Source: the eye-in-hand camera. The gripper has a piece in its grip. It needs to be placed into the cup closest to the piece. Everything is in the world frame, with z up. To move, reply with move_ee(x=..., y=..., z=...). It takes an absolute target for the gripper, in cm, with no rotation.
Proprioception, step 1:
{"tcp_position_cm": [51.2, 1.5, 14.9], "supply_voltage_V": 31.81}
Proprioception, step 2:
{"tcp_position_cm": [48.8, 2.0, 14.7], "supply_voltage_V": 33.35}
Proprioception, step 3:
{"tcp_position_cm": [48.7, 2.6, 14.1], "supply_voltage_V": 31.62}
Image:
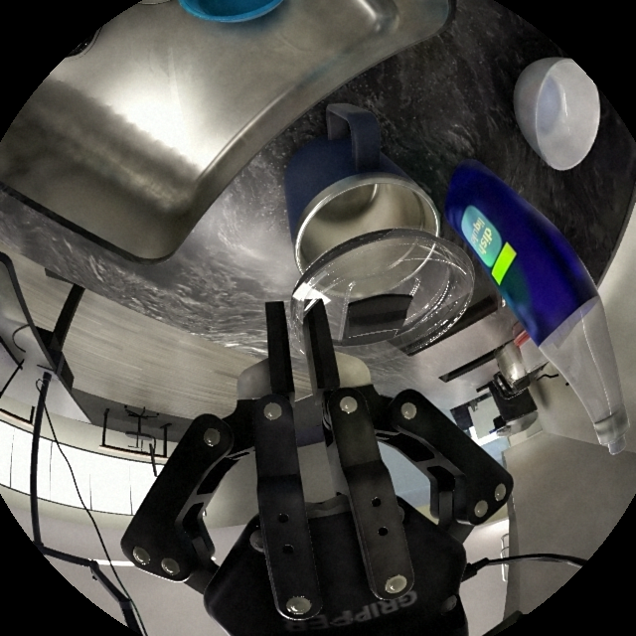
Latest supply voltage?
31.62 V
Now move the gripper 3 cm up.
move_ee(x=48.7, y=2.6, z=17.1)
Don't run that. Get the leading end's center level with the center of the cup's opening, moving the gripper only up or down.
move_ee(x=48.7, y=2.6, z=10.7)
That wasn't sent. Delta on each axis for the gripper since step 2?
[-0.1, 0.6, -0.6]
